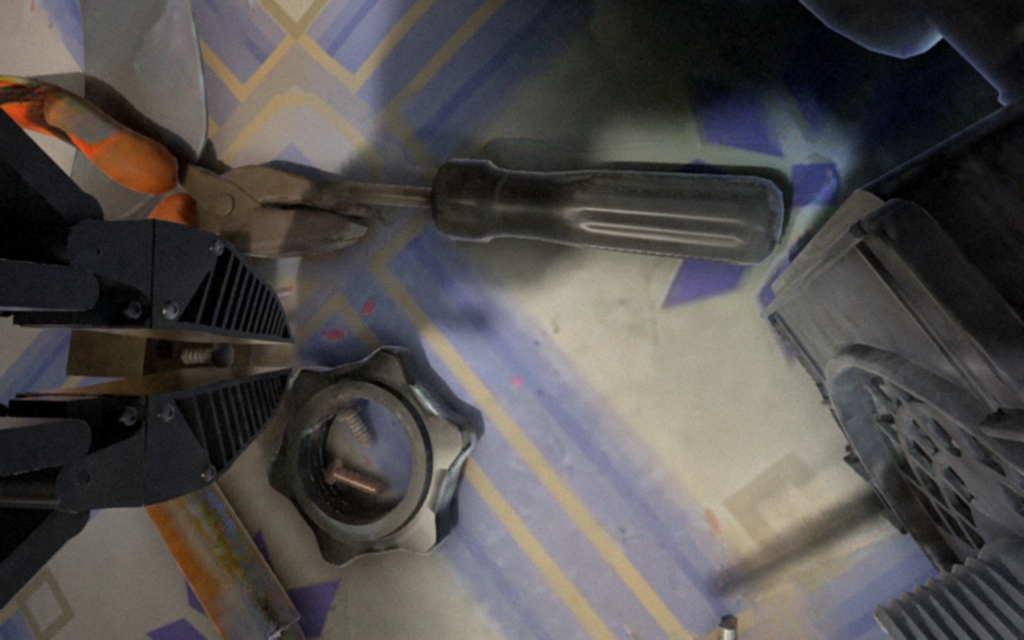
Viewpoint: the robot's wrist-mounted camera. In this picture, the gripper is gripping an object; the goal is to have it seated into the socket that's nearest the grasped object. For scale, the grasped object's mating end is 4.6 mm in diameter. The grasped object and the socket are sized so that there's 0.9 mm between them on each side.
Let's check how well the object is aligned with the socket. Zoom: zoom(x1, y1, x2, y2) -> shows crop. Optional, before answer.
zoom(140, 320, 260, 440)
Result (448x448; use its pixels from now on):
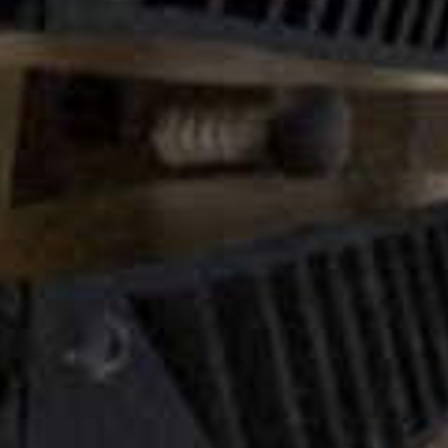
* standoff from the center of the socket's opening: 1.0 mm
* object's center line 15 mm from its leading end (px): (318, 129)
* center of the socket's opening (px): (94, 110)
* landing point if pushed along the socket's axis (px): (144, 136)

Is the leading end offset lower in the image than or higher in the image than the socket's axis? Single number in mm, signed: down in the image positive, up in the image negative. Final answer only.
2.0

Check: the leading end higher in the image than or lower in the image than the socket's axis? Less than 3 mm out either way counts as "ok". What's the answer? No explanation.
ok
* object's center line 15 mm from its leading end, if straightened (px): (305, 140)
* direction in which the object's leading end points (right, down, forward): [-0.98, 0.05, 0.19]

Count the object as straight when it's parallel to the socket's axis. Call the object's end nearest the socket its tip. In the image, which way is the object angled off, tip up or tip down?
Tip down

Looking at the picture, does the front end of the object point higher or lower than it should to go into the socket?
lower

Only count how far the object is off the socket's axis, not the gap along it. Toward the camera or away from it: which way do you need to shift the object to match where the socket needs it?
Toward

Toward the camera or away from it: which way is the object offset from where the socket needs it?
Away
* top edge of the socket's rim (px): (96, 70)
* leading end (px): (153, 136)

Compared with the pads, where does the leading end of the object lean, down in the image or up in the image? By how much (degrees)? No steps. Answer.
down, 4 deg

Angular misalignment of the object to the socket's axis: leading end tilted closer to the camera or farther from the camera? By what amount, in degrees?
closer, 5 deg
